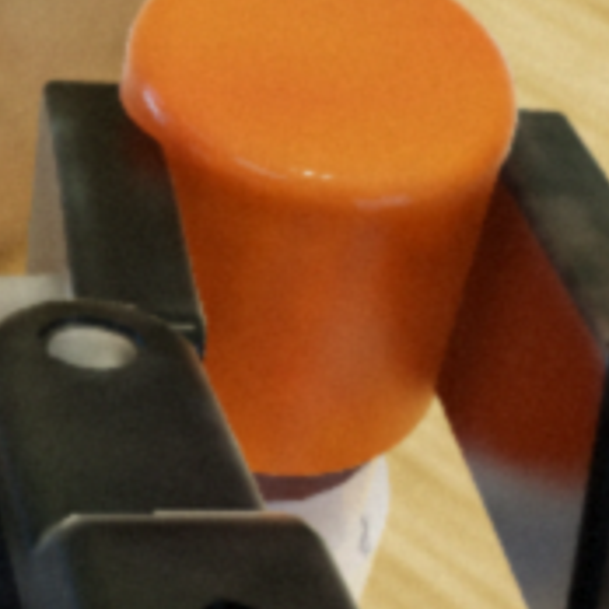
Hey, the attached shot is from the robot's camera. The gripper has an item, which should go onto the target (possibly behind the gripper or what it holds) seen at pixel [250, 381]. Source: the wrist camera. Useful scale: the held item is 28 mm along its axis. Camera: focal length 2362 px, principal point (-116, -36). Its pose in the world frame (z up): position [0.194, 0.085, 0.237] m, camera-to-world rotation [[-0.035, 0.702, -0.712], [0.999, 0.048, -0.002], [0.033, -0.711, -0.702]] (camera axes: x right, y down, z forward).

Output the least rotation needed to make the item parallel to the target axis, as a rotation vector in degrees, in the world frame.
[1, 5, 0]
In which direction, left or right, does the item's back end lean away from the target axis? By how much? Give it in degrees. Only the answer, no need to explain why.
0°
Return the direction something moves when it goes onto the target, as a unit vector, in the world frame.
[0.00, 0.00, -1.00]
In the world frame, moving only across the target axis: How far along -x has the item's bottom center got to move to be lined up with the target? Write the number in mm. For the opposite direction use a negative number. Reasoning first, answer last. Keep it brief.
Move right ≈ 0.1 mm, along [0.26, 0.97, 0.00]
Move to the far side ≈ 0.1 mm, along [-0.97, 0.26, 0.00]
x: 0.1 × 0.26 + 0.1 × -0.97 = -0.1 mm
Final answer: 0.1
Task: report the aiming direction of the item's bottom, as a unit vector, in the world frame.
[0.09, -0.02, -1.00]
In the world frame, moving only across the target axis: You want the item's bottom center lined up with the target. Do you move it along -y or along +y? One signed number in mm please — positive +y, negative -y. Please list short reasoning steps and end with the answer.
Move right ≈ 0.1 mm, along [0.26, 0.97, 0.00]
Move to the far side ≈ 0.1 mm, along [-0.97, 0.26, 0.00]
y: 0.1 × 0.97 + 0.1 × 0.26 = 0.1 mm
Final answer: 0.1
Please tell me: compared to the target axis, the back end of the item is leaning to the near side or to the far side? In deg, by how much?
far side, 5°
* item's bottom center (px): (260, 334)
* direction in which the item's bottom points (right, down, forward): [-0.06, 0.77, 0.64]
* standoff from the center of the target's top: 5.9 mm
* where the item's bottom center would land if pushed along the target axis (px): (248, 381)
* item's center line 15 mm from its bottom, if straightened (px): (291, 205)
